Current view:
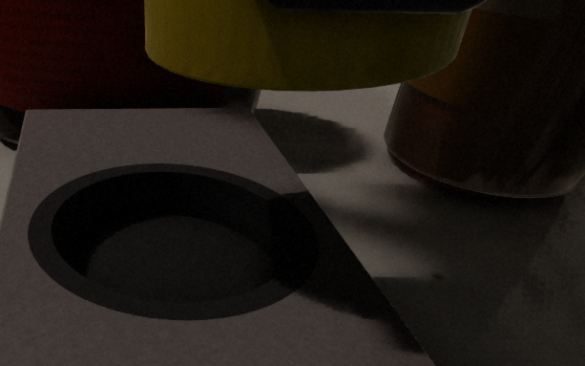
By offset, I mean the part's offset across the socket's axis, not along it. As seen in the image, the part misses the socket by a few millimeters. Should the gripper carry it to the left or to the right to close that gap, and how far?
To the left, 14.1 mm
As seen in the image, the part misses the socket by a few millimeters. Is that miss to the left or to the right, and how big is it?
To the right, 14.1 mm
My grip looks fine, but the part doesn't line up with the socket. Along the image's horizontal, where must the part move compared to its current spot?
To the left of it.
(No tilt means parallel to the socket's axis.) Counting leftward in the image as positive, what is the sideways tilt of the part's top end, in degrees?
4°
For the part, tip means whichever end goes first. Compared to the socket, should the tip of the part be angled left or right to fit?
Left.
